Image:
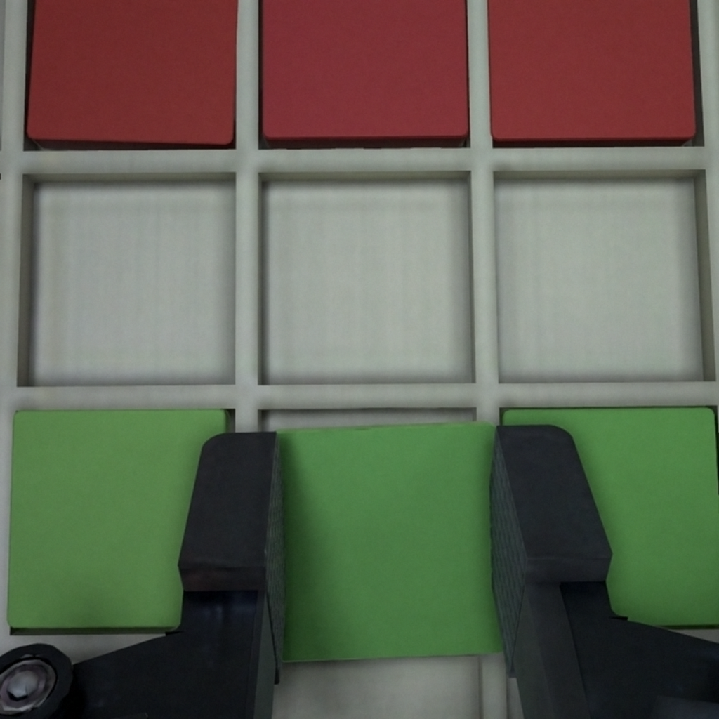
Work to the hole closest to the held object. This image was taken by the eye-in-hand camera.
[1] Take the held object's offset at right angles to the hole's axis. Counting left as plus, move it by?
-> 2.0 mm
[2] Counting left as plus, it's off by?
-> -2.0 mm
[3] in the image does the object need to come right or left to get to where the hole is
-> left
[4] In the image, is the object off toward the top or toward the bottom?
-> Bottom
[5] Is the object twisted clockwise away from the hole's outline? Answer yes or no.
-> No
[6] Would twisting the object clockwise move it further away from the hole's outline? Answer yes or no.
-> No
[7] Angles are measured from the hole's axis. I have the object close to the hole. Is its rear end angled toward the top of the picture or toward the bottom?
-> Bottom
